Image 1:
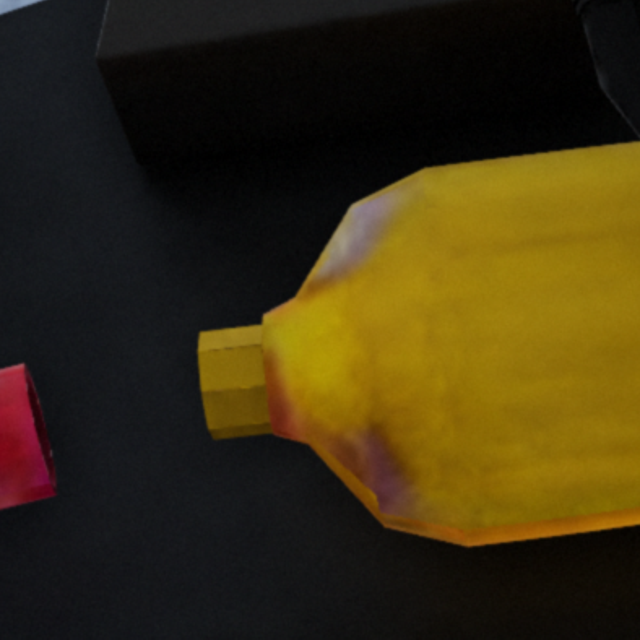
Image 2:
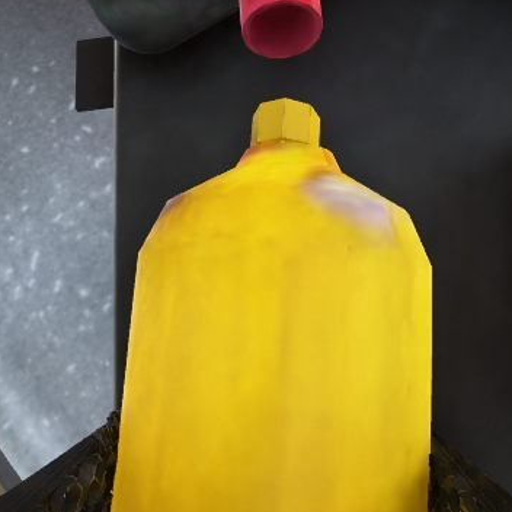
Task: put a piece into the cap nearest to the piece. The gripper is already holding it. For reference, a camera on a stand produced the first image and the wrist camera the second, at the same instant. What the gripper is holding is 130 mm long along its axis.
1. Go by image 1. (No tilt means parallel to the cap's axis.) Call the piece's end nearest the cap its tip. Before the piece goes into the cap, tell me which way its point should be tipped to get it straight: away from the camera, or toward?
Toward
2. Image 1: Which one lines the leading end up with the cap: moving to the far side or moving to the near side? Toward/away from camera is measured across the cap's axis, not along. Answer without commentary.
Far side
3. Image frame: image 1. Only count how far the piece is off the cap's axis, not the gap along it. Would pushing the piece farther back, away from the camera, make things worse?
No
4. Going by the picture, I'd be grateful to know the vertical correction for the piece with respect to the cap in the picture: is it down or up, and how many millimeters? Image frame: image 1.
Down, 0.8 mm
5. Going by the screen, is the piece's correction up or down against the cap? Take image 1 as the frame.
The correction is down on the screen.
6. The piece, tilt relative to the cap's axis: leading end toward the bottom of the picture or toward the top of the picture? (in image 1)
Up
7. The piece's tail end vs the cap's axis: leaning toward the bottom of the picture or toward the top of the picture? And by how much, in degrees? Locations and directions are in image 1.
Down, 6°
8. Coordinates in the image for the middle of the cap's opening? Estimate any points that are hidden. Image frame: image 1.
[39, 429]
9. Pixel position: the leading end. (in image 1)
[206, 386]
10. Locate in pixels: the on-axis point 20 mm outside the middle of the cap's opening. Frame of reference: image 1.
[176, 398]
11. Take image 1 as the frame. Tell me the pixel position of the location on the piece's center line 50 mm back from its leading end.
[561, 342]
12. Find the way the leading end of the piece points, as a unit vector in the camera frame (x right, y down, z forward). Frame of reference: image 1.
[-0.98, 0.12, 0.15]
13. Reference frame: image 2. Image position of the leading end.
[286, 118]
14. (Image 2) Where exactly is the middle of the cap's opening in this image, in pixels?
[282, 30]
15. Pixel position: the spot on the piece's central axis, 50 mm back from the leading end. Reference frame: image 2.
[271, 338]
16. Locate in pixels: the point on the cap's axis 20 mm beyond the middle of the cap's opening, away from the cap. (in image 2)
[287, 104]
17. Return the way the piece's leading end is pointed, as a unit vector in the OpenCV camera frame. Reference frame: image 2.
[0.07, -0.98, 0.19]
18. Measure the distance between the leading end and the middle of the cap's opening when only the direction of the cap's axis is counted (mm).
24.6 mm
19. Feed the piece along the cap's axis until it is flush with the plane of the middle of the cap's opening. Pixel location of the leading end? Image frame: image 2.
[279, 25]
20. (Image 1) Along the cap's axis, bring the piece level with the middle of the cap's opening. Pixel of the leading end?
[37, 424]
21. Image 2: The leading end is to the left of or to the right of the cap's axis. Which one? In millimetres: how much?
Left, 0.5 mm
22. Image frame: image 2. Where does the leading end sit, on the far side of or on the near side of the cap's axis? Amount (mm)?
Near side, 1.9 mm
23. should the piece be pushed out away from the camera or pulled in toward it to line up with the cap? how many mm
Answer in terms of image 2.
pushed out away from the camera, 1.9 mm
